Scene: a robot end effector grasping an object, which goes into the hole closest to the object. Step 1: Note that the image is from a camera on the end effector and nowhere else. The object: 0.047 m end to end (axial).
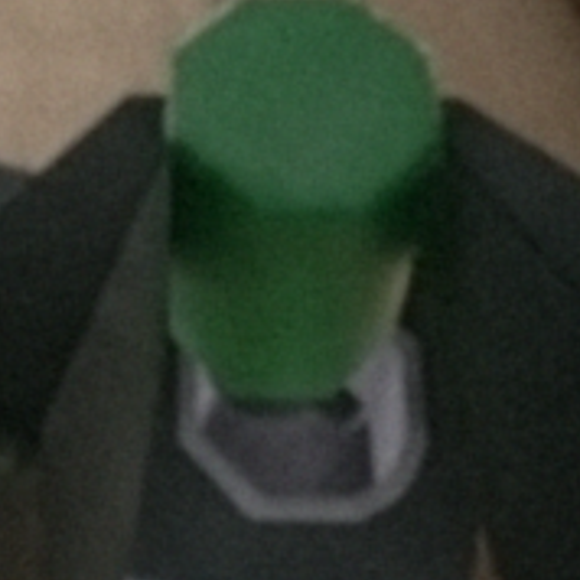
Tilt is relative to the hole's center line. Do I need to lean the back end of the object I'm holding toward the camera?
Yes.
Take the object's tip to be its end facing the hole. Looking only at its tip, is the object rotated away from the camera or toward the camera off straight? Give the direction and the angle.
Toward the camera, 6°
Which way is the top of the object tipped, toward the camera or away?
away
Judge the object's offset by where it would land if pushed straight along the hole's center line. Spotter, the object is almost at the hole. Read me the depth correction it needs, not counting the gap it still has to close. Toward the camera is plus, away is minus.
+1 mm
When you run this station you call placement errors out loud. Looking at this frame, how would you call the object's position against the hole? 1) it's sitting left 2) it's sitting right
1
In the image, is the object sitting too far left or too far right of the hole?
Left
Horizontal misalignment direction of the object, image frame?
left
